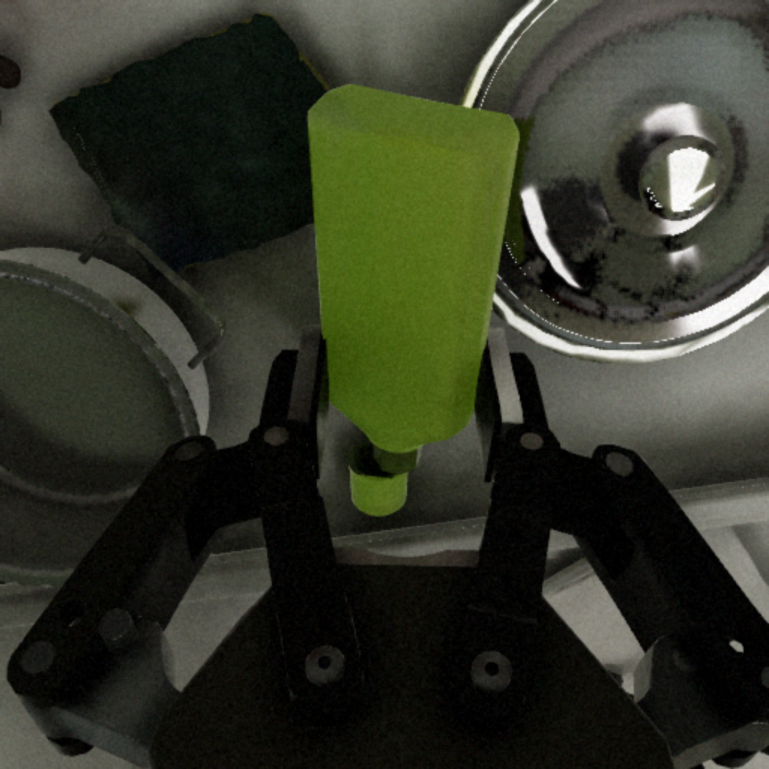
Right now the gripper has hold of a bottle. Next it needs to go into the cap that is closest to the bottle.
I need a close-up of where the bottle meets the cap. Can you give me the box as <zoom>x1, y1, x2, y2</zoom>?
<zoom>260, 300, 490, 530</zoom>
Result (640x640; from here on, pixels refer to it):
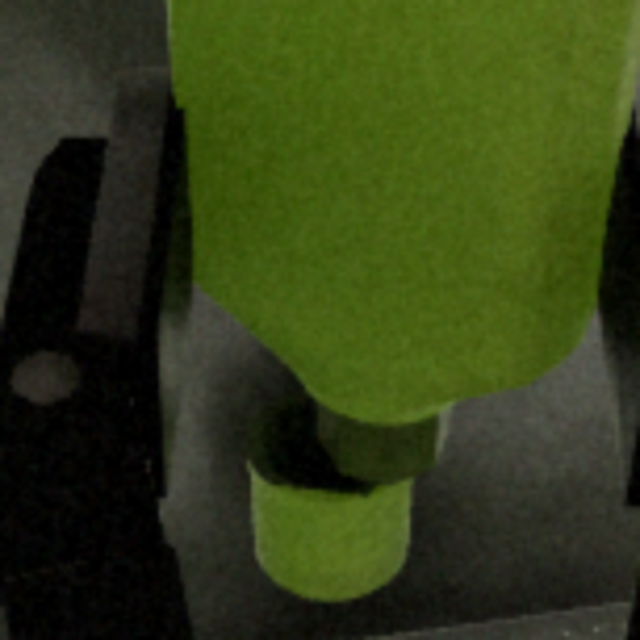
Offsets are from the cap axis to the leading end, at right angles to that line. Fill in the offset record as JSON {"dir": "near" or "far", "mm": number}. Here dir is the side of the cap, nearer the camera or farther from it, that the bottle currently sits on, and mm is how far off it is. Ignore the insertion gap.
{"dir": "near", "mm": 3}
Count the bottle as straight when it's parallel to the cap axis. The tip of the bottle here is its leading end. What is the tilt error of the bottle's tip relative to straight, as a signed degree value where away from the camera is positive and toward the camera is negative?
+11.1°
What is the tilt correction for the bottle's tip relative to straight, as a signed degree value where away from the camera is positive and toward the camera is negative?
-11.1°
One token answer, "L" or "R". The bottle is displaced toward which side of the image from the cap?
R
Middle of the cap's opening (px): (331, 442)
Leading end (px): (382, 432)
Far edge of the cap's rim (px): (332, 395)
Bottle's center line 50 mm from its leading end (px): (397, 106)
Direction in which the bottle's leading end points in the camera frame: [-0.01, 0.68, 0.73]
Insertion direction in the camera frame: [0.00, 0.81, 0.59]
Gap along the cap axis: 4 mm
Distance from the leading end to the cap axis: 7 mm
